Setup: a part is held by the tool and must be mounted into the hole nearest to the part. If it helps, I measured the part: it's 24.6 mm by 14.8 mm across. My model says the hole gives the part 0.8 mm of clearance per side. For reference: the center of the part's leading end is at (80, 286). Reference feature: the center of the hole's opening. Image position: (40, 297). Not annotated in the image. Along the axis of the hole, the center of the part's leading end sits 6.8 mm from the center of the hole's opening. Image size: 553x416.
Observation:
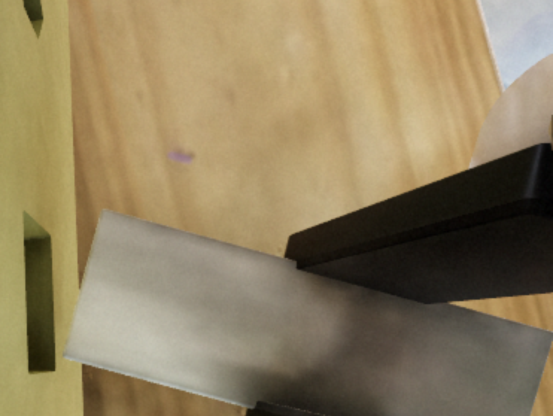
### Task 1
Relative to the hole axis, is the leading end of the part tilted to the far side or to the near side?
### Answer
near side

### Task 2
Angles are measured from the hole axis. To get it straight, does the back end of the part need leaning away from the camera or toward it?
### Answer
Toward the camera

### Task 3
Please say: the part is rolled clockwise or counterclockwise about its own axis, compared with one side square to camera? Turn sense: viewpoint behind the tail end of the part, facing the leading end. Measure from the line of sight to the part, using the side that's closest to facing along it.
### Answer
clockwise

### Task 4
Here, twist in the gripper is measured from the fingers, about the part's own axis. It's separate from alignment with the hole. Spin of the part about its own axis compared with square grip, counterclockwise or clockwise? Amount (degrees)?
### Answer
4° counterclockwise

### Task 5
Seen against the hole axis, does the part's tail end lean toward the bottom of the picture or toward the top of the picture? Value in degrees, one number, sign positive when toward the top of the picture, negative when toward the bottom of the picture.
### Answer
-19
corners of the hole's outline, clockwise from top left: (22, 208), (51, 235), (55, 371), (28, 374)
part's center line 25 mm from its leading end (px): (218, 324)
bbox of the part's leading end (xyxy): [61, 206, 102, 357]
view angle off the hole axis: 73°
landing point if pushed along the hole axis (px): (43, 289)
